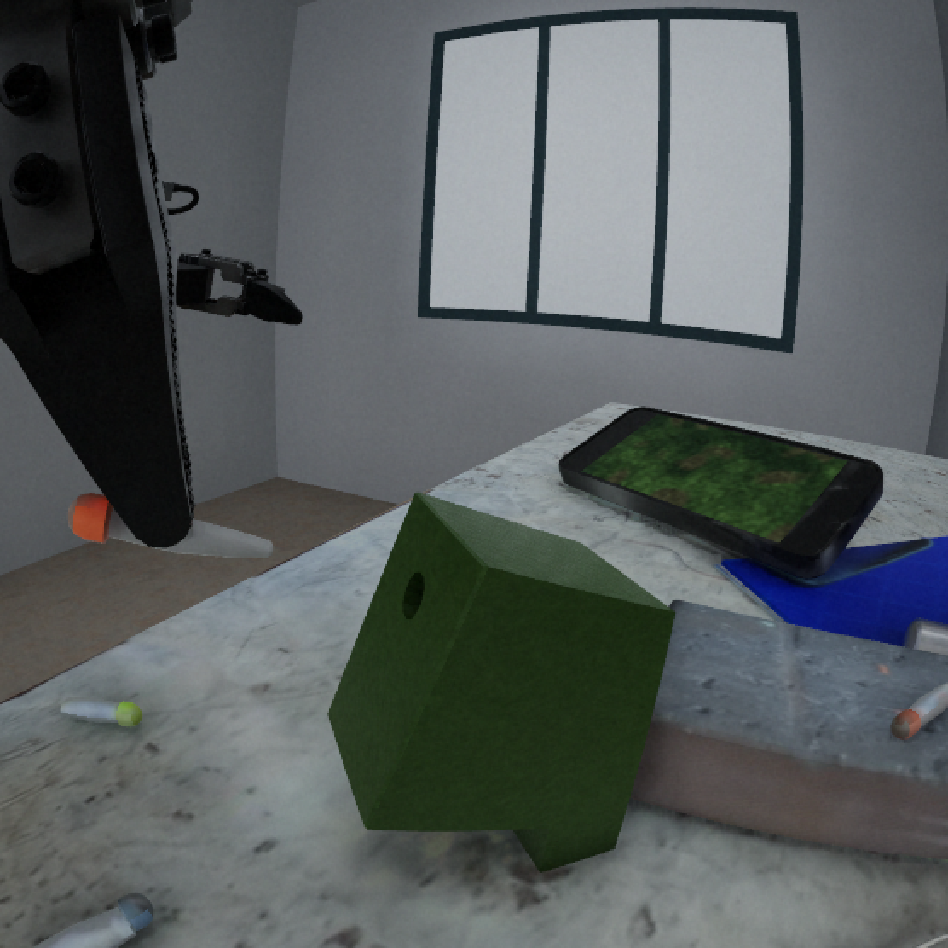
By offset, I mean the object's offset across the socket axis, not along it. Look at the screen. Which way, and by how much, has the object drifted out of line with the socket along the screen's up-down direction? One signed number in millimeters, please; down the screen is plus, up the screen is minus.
-1.4 mm
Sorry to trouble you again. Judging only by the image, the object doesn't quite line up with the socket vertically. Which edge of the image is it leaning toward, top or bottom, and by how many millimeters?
Top, 1.4 mm
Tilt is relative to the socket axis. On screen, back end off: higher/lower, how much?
Lower, 6°
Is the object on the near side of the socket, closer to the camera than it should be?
No
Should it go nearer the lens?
Yes
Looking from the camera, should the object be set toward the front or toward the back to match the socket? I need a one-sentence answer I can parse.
It should be set toward the front.
